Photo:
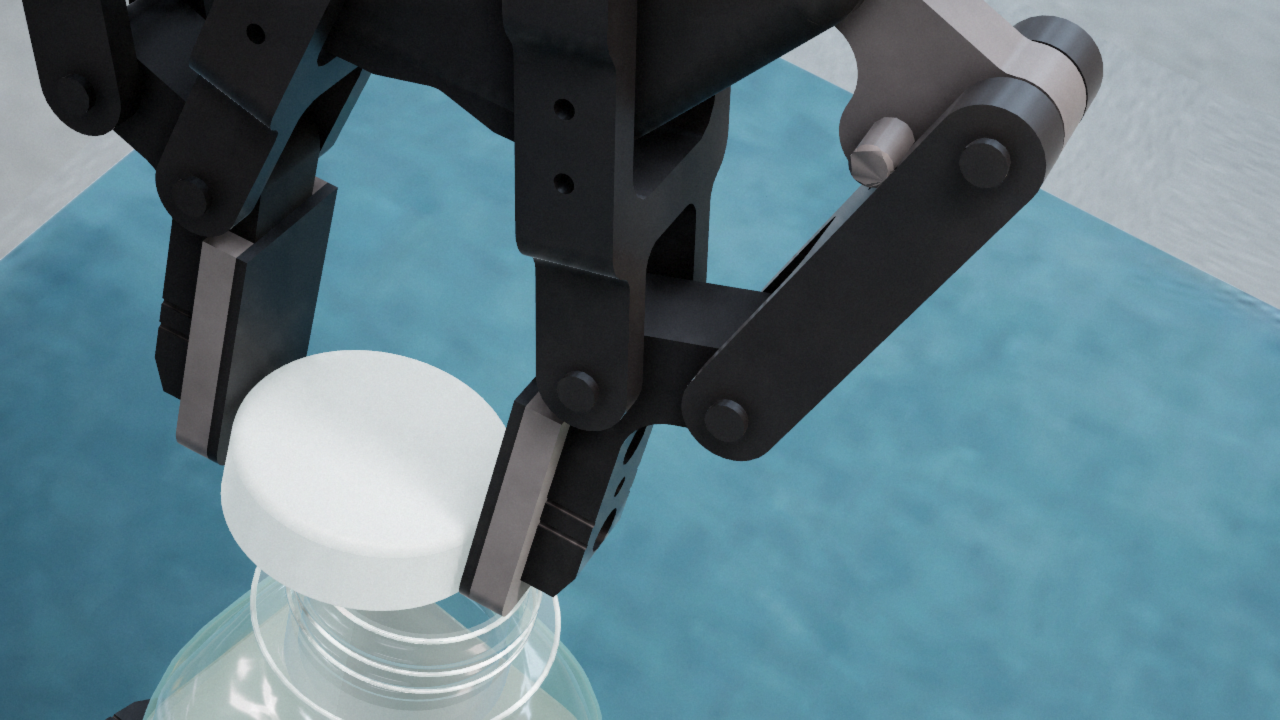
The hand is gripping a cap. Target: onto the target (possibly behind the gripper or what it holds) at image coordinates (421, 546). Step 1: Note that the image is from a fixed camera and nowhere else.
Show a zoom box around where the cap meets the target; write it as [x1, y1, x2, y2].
[140, 180, 670, 710]
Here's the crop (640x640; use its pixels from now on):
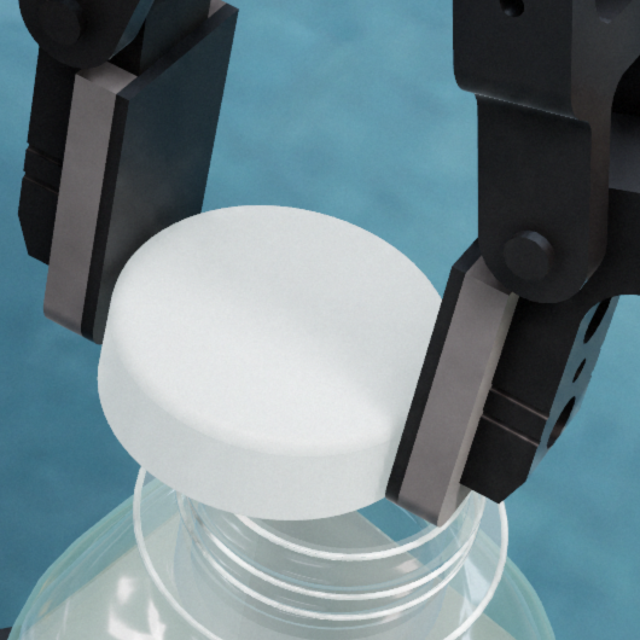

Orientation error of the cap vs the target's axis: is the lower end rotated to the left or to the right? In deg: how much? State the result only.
1° left

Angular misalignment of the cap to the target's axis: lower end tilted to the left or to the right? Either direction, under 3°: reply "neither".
neither

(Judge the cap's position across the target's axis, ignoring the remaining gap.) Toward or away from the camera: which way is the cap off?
Away from the camera

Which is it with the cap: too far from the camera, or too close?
Too far from the camera, 4 mm.

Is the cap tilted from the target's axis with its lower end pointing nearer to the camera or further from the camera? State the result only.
Nearer

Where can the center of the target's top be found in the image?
(340, 442)

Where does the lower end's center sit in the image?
(270, 390)

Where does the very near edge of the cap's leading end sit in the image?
(242, 516)

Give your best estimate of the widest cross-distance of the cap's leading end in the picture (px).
345

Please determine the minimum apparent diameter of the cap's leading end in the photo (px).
245

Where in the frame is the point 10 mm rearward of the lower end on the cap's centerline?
(284, 328)

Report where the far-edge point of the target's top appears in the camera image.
(361, 336)

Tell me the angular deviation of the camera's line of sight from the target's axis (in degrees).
39

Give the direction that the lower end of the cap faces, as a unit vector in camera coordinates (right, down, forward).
[-0.24, 0.73, 0.64]

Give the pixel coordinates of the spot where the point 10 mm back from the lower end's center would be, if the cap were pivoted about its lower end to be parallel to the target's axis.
(281, 333)

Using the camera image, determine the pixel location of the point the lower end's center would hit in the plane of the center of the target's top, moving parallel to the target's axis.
(269, 399)
